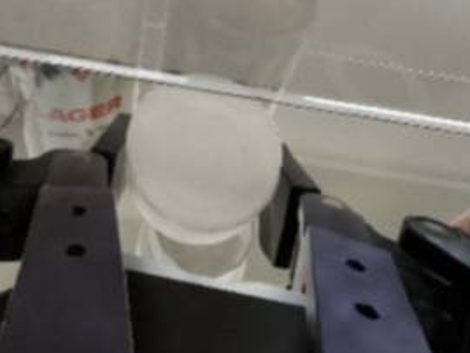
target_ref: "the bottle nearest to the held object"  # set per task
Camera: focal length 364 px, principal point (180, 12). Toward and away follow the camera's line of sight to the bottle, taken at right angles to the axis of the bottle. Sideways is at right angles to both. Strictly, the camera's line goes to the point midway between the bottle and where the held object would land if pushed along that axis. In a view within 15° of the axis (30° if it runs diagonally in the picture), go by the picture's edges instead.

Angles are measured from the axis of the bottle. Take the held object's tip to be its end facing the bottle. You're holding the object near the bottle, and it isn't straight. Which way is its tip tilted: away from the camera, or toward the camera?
away
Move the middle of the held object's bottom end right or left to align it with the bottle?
Right
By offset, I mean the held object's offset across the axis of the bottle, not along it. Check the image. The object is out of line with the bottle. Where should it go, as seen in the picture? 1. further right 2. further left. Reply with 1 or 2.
1
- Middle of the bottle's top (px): (204, 215)
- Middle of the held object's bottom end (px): (197, 162)
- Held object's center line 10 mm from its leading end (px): (201, 151)
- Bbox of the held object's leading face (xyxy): [126, 97, 266, 244]
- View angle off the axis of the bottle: 25°
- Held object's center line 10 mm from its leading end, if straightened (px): (202, 144)
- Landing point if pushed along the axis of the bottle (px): (182, 207)
